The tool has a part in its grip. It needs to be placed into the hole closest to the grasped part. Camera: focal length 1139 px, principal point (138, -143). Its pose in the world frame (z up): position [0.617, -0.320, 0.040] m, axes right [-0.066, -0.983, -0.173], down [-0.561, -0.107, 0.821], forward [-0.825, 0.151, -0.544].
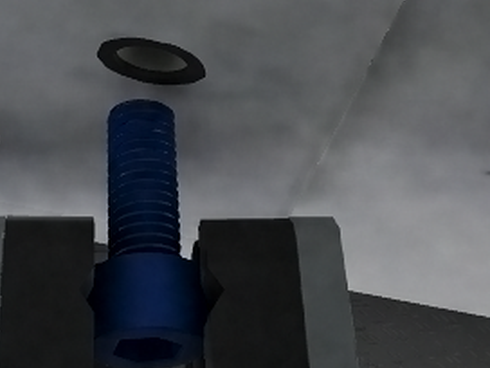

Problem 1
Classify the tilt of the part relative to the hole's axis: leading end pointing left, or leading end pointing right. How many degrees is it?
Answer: left, 11°
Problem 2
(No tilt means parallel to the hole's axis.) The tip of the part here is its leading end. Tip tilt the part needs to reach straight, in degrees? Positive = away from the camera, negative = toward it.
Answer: -10°
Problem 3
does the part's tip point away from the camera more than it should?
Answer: yes
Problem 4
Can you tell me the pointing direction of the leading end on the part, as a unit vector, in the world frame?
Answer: [-0.15, 0.20, -0.97]
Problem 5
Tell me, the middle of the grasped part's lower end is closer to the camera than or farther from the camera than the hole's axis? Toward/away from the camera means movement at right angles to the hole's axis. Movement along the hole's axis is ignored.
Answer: farther
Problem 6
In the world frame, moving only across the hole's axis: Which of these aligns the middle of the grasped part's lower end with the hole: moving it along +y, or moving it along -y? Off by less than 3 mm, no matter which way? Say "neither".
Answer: neither
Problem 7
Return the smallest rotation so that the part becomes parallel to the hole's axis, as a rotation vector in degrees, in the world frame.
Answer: [-12, -9, 0]
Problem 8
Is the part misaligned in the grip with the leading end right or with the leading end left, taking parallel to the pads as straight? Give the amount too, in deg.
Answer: 0°
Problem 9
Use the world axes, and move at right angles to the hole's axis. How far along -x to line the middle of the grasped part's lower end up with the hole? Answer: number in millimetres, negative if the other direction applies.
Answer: -7.6
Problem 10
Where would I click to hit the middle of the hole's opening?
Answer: (150, 62)
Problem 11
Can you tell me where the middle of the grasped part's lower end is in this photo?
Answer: (140, 114)
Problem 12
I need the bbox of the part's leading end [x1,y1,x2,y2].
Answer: [107, 96, 174, 132]
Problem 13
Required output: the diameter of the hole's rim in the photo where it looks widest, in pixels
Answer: 75 px
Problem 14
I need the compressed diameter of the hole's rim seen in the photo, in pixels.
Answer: 30 px
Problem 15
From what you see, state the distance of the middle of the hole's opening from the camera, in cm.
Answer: 13.6 cm
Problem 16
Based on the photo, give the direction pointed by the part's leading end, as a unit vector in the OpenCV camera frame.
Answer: [-0.02, -0.73, 0.68]
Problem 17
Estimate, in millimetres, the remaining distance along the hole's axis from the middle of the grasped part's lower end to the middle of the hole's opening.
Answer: 3.6 mm
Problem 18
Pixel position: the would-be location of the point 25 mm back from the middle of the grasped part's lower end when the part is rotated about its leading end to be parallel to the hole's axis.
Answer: (101, 330)
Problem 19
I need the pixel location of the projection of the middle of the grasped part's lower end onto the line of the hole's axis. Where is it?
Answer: (145, 91)
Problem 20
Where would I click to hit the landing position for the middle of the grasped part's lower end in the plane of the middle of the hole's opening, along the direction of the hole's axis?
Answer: (145, 87)
